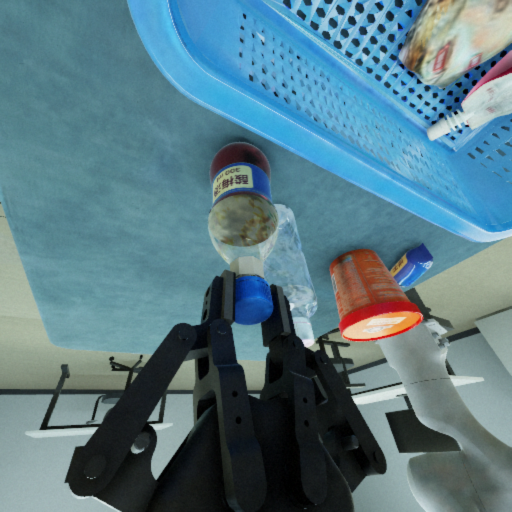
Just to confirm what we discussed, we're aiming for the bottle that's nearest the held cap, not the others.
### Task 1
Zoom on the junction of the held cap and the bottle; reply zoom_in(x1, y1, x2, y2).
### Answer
zoom_in(190, 230, 290, 330)
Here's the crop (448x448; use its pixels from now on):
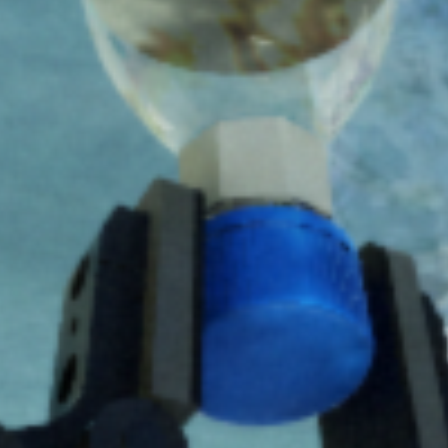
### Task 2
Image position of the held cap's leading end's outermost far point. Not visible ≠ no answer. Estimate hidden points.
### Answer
(265, 336)
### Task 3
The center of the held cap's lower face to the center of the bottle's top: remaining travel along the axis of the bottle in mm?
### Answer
5.3 mm
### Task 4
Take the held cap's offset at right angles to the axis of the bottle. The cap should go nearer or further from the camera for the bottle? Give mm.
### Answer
Nearer, 2.1 mm.
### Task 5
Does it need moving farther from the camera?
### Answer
No.
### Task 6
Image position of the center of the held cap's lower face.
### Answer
(260, 274)
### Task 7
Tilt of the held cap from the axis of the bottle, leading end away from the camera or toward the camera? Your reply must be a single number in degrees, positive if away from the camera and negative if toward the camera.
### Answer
11
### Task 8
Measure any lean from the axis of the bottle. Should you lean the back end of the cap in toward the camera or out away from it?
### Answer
away
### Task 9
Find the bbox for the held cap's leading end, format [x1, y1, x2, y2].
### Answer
[160, 204, 357, 337]
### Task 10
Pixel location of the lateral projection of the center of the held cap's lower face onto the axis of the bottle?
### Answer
(260, 267)
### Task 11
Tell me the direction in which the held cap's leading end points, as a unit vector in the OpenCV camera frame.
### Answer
[-0.11, -0.64, 0.76]
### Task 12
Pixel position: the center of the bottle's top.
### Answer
(258, 238)
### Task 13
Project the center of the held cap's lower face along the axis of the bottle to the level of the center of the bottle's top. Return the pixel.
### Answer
(258, 245)
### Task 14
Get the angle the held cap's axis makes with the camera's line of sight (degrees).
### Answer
49 degrees
